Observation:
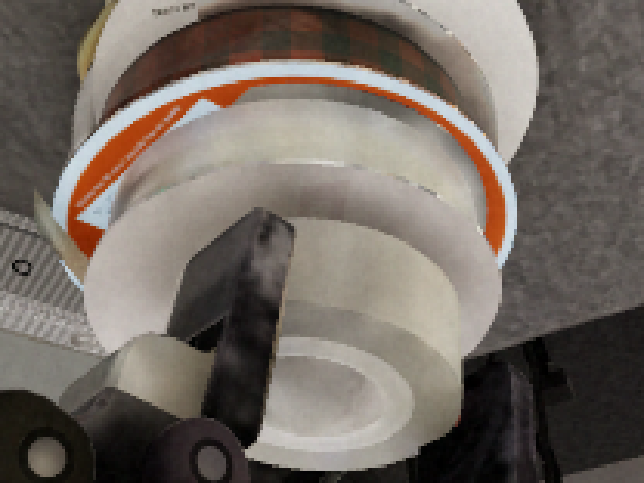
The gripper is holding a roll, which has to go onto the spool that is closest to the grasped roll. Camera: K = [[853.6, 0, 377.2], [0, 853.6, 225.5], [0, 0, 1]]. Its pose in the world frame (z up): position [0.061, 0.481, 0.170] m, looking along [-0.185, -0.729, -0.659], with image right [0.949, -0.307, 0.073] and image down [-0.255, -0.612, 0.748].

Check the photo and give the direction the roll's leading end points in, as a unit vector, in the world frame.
[0.11, -0.07, -0.99]

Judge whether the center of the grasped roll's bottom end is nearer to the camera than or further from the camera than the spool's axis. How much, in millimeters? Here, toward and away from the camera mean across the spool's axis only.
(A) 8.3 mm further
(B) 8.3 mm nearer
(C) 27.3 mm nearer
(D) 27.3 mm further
B

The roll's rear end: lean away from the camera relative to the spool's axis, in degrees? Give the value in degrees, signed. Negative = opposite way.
-1

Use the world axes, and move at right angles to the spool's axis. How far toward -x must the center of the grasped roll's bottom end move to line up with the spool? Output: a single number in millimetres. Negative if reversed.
7.0

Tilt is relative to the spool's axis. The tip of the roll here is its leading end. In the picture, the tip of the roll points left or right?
right

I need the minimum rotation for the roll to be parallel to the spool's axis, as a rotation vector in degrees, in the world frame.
[4, 7, 0]

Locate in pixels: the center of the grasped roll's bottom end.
[320, 314]

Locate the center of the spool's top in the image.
[297, 311]

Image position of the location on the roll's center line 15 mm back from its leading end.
[311, 382]

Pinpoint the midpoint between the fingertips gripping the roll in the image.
[368, 308]

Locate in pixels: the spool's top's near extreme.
[291, 163]

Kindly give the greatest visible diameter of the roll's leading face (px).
287 px

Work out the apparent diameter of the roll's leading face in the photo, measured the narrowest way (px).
171 px

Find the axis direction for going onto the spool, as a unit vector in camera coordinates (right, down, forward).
[-0.07, -0.75, 0.66]

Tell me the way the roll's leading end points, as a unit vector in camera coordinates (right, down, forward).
[0.06, -0.73, 0.68]

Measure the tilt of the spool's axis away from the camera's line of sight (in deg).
54°

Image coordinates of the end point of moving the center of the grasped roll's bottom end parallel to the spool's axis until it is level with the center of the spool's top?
[319, 285]

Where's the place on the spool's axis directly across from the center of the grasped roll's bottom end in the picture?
[297, 339]
